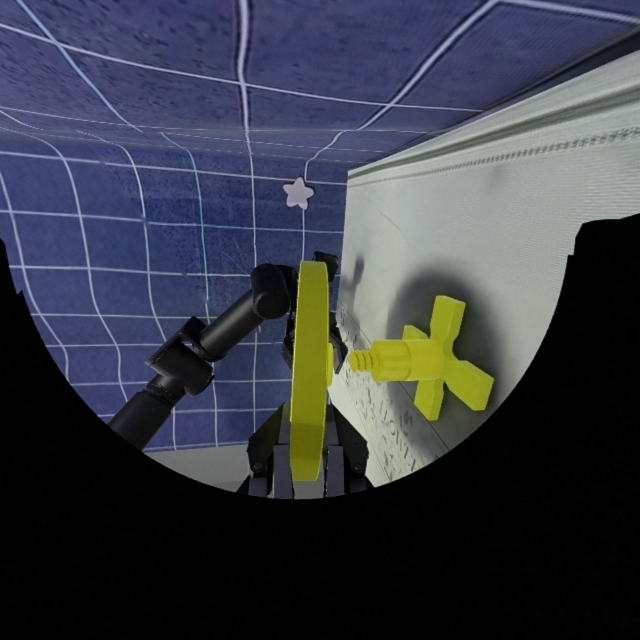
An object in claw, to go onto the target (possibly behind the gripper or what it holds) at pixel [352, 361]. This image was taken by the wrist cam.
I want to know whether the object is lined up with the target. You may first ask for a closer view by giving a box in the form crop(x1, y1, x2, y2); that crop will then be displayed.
crop(280, 320, 380, 420)
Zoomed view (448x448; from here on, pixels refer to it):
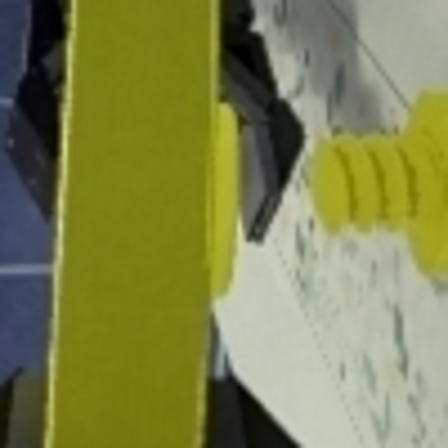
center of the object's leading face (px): (227, 200)
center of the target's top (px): (324, 185)
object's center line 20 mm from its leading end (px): (135, 196)
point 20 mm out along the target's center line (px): (234, 188)
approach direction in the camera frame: [0.98, 0.01, 0.20]
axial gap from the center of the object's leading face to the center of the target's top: 20.3 mm
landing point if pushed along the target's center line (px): (317, 197)
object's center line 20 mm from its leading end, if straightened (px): (136, 202)

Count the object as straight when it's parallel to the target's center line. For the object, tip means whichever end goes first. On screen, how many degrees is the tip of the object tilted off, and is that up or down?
4°, down

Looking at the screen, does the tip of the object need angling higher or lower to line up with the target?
Higher

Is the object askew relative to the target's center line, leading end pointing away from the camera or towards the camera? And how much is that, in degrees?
7 deg towards

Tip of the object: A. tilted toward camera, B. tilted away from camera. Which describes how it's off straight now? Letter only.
A

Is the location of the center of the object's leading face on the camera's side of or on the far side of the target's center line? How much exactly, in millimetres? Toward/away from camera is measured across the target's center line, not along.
Can't tell exactly from this view: somewhere between 3.0 mm to the far side and 16.0 mm to the far side. A closer look or another angle would help.

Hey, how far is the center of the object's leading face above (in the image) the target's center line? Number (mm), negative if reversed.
-2.6
